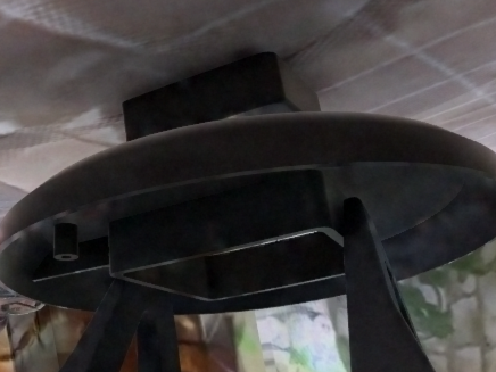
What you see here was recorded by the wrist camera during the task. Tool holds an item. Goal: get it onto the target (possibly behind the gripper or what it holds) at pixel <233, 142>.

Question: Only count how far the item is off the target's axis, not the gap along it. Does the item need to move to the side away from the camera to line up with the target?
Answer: Yes
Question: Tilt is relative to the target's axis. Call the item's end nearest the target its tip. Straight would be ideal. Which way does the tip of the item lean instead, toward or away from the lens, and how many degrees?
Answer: Away from the lens, 9°
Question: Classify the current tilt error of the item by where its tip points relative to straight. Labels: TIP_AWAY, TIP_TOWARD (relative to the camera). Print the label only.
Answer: TIP_AWAY
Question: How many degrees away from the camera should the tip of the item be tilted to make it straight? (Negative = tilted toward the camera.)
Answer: -9°
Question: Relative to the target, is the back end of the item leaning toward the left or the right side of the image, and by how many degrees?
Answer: Toward the left side, 4 degrees
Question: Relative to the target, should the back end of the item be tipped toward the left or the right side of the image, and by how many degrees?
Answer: Toward the right side, 4 degrees
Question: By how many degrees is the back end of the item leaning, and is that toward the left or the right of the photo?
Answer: 4°, toward the left.
